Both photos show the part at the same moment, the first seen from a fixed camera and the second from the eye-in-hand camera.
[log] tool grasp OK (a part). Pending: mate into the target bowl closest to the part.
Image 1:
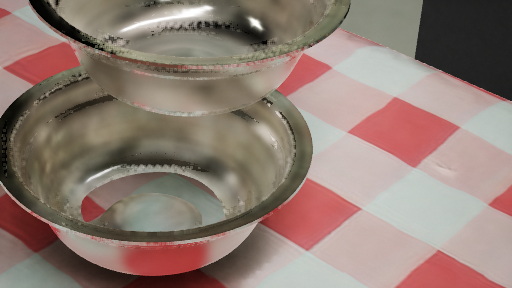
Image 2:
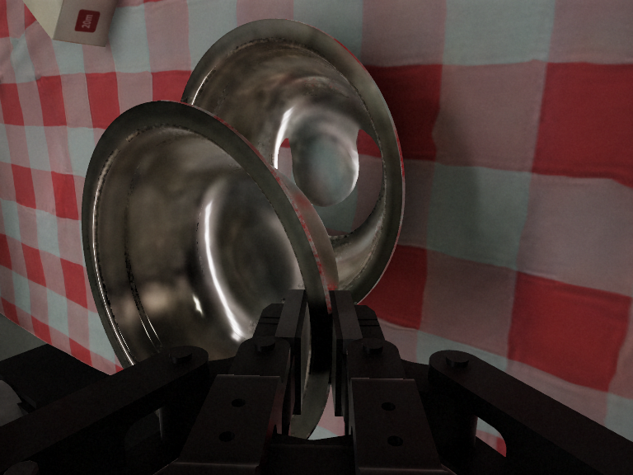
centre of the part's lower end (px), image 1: (186, 71)
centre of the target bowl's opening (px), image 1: (151, 139)
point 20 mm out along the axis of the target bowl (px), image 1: (151, 99)
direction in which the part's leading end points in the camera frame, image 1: [-0.06, 0.82, 0.58]
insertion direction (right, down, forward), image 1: [-0.05, 0.81, 0.58]
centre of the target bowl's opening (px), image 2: (269, 180)
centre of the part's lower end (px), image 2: (264, 261)
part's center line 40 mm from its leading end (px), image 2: (189, 290)
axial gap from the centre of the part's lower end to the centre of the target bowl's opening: 14.8 mm
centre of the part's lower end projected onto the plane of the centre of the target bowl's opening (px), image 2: (287, 253)
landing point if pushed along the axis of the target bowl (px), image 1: (185, 99)
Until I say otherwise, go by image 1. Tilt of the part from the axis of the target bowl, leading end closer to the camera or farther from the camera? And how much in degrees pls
0°
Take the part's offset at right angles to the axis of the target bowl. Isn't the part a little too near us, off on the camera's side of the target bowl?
No
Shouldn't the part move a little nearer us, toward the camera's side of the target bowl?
Yes
